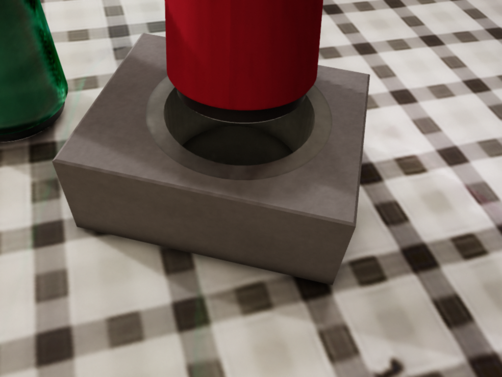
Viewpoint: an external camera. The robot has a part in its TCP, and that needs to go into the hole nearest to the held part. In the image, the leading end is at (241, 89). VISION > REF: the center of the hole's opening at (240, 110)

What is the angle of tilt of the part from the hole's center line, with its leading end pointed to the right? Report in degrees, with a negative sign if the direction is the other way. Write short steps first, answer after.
Leading end at (241, 89)
20 mm back along its center line: (243, 33)
If it were straight, that would be at (244, 37)
The difference has a component of 1.6 px to the left
At about 3.15 px/mm, that's 1.6 / 3.15 = 0.5 mm
Its tail end leans asin(0.5 / 20) = 1° that way, so its leading end points to the right
Answer: 1
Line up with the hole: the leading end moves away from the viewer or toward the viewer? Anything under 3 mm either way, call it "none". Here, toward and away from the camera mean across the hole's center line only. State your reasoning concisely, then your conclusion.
Leading end at (241, 89), hole at (240, 110)
Gap along the axis ≈ 3.9 mm
Pushed straight in, it lands at (241, 97)
Its miss has a component of 12.6 px away from the viewer
Scale that way ≈ 1.85 px/mm
Offset = 12.6 / 1.85 = 6.8 mm
Answer: toward
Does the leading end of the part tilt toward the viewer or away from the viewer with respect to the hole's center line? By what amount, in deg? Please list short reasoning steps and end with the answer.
Leading end at (241, 89)
20 mm back along its center line: (243, 33)
If it were straight, that would be at (244, 37)
The difference has a component of 5.0 px away from the viewer
At about 1.74 px/mm, that's 5.0 / 1.74 = 2.9 mm
Its tail end leans asin(2.9 / 20) = 8° that way, so its leading end points toward the viewer
Answer: toward, 8 deg
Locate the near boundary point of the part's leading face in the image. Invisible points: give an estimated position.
(239, 125)
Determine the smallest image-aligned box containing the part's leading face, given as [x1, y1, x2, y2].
[177, 59, 305, 125]
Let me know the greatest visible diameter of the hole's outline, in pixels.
151 px
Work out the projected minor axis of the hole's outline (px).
100 px
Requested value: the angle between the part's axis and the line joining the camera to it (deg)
61 deg
